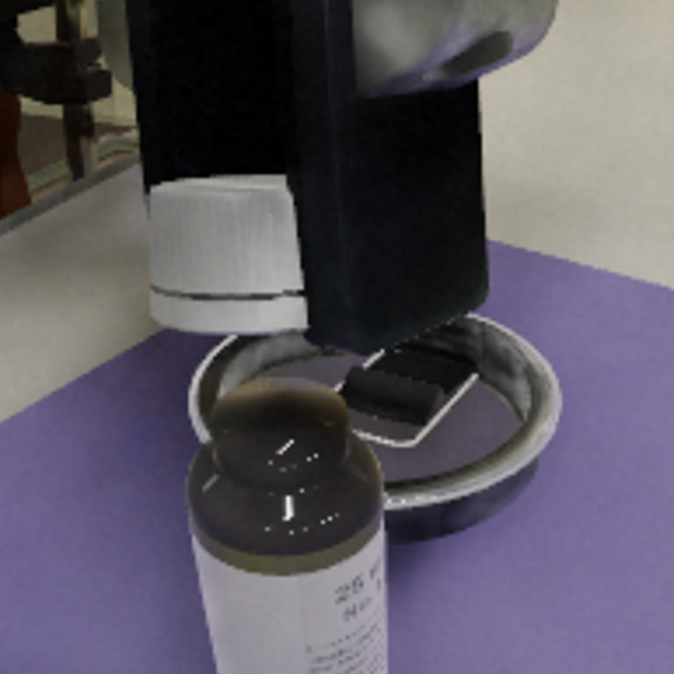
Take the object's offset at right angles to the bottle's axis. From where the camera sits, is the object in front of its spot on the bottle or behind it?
in front

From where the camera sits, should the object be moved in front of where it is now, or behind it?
behind

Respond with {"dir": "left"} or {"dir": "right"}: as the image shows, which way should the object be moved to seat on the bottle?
{"dir": "right"}

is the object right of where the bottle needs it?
no

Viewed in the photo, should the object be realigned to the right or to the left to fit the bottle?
Right

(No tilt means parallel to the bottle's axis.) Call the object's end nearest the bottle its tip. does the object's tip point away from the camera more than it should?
no

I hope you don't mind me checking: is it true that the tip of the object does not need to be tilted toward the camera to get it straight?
Yes
